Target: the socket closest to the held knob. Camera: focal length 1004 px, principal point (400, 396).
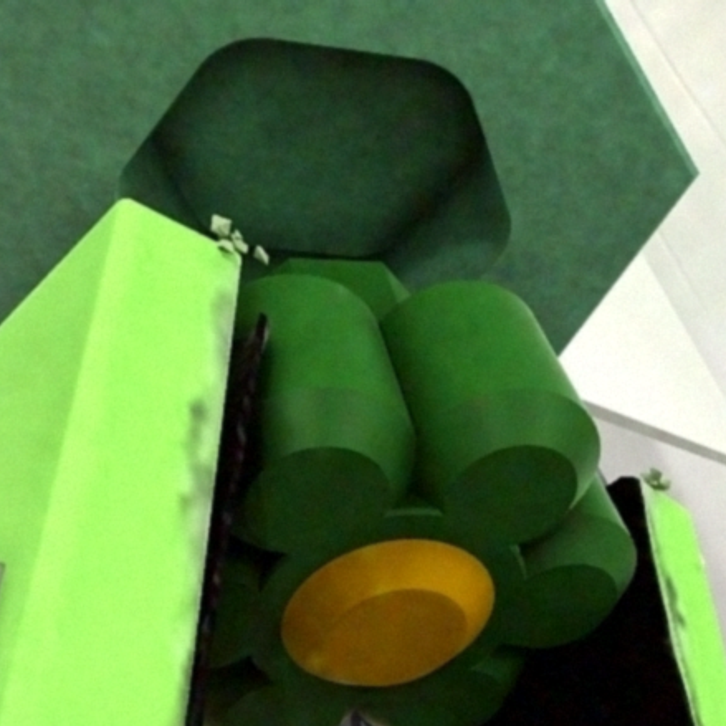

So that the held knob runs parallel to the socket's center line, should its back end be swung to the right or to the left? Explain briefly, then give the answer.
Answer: Leading end at (322, 351)
30 mm back along its center line: (384, 594)
If it were straight, that would be at (332, 630)
The difference has a component of 52.0 px to the right
At about 13.98 px/mm, that's 52.0 / 13.98 = 3.7 mm
Its back end leans asin(3.7 / 30) = 7° that way, so its leading end points to the left
Final answer: Left
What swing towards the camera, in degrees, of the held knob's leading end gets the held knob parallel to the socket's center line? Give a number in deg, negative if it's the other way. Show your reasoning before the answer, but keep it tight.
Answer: If it were straight, the held knob would be seen about 42° from end-on
It's seen about 36° from end-on
Its back end leans 42 - 36 = 6° nearer to the camera, so its leading end points further from the camera
Final answer: 6
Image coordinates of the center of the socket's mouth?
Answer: (319, 219)
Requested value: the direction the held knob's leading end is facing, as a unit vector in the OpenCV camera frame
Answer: [-0.21, -0.61, 0.77]
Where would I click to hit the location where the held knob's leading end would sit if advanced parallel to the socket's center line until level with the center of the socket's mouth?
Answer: (317, 222)
